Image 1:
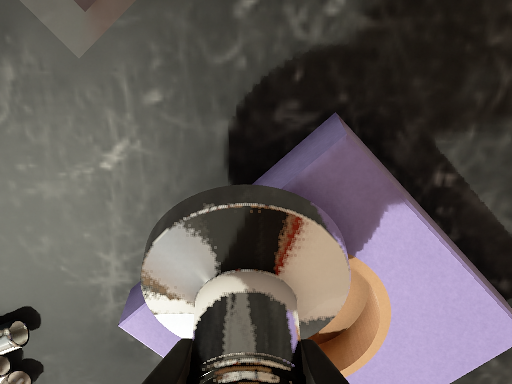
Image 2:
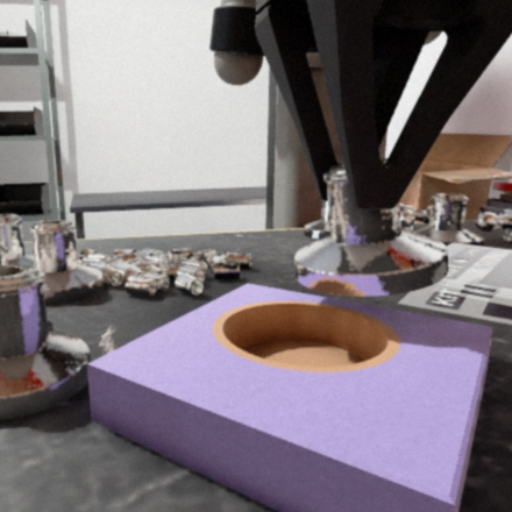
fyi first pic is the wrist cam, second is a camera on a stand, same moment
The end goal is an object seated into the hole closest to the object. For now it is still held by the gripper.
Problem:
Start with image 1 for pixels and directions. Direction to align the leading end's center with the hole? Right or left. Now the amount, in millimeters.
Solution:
right, 14.4 mm
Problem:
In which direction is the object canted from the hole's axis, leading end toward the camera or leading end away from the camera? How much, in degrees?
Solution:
toward, 9°
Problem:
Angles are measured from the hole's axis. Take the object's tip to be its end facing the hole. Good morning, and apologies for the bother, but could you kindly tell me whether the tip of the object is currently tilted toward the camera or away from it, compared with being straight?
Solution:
Toward
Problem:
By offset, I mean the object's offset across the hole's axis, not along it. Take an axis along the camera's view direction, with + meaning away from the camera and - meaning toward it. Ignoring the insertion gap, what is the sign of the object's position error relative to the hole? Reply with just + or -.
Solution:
-
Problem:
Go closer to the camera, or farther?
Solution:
Farther.
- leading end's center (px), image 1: (246, 267)
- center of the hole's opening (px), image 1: (296, 323)
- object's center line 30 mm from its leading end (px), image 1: (245, 359)
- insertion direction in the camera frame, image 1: [-0.01, -0.45, 0.89]
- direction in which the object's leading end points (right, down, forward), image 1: [-0.02, -0.58, 0.82]
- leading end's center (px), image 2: (367, 269)
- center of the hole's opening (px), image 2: (301, 329)
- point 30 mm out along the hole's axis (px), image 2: (305, 249)
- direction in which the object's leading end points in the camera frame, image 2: [0.17, 0.95, 0.26]
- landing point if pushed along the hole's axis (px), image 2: (364, 307)
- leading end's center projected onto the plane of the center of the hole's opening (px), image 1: (246, 236)
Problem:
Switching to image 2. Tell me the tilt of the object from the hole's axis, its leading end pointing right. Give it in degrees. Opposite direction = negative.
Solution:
7
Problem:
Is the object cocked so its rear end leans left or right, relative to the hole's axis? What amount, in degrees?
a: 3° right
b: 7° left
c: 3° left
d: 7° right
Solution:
b
